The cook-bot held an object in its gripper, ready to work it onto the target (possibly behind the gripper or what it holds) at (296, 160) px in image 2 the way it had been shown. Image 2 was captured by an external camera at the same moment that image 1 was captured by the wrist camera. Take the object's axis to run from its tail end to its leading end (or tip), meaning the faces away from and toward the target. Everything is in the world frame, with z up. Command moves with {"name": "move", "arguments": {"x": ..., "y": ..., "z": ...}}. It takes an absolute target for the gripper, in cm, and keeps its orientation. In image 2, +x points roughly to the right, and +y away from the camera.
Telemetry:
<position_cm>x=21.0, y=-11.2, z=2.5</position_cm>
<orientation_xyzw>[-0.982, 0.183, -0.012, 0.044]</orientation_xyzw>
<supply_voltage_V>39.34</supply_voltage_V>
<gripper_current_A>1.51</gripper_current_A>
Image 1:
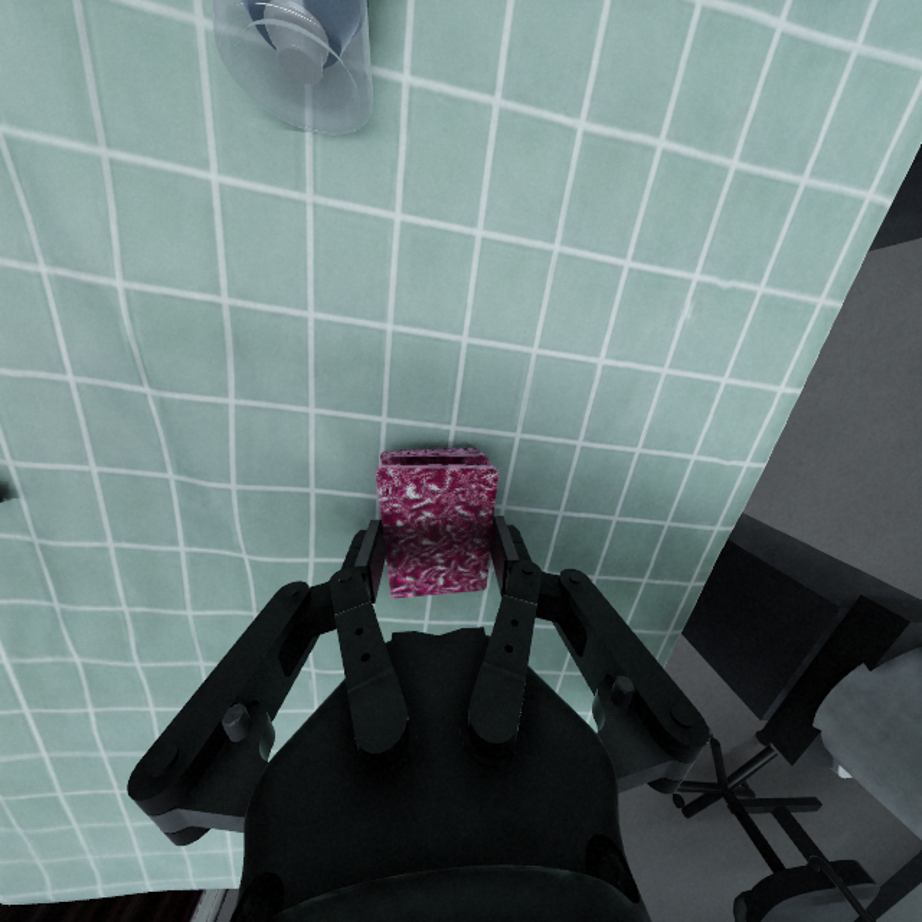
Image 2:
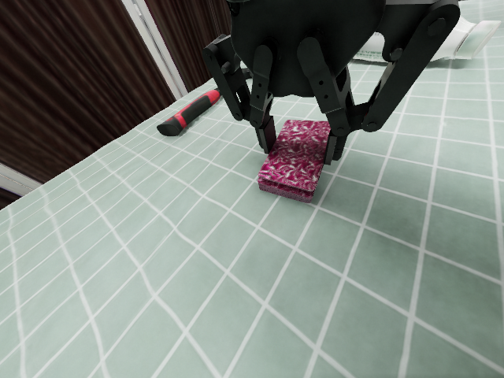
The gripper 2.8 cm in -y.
{"name": "move", "arguments": {"x": 21.0, "y": -14.0, "z": 2.5}}
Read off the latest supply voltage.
39.34 V
